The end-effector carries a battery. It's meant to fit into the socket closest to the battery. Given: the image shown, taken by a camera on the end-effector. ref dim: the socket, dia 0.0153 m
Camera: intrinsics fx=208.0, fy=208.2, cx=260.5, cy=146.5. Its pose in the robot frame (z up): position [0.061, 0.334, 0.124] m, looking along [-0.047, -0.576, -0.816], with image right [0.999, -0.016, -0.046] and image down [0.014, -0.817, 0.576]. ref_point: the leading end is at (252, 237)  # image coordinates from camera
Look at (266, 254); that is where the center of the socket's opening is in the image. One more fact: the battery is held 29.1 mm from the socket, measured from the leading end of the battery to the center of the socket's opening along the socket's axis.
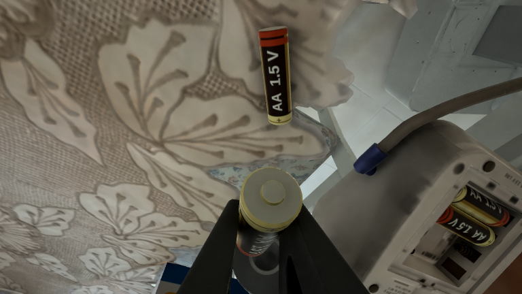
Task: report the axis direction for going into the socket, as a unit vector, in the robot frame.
[0.00, -0.96, -0.28]
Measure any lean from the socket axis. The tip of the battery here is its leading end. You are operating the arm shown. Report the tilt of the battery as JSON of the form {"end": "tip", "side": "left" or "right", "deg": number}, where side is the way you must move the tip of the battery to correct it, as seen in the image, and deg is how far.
{"end": "tip", "side": "right", "deg": 9}
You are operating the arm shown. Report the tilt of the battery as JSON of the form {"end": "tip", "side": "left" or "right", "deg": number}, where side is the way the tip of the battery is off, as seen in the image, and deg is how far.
{"end": "tip", "side": "left", "deg": 9}
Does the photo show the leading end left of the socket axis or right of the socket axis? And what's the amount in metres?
0.0055 m left
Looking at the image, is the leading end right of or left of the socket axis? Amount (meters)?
0.0055 m left
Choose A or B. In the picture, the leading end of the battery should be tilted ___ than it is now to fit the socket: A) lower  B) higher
A
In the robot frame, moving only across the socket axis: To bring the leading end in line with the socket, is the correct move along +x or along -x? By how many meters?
0.0055 m +x
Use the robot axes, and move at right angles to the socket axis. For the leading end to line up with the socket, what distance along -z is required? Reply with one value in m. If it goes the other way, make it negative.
-0.0002
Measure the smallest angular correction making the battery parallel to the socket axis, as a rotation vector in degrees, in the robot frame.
[-4, -2, 8]
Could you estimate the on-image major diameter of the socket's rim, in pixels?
32
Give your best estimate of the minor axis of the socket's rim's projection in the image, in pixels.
29
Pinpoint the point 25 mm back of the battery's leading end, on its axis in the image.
(259, 221)
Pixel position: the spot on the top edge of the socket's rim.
(266, 238)
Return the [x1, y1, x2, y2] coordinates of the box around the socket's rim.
[251, 238, 281, 270]
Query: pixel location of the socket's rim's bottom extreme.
(266, 271)
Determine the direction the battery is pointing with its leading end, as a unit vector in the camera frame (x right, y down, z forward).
[-0.12, 0.56, 0.82]
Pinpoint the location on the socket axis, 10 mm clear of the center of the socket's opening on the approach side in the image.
(266, 249)
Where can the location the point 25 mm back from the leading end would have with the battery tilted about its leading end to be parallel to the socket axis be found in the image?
(248, 215)
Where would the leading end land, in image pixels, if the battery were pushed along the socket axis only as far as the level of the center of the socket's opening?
(256, 253)
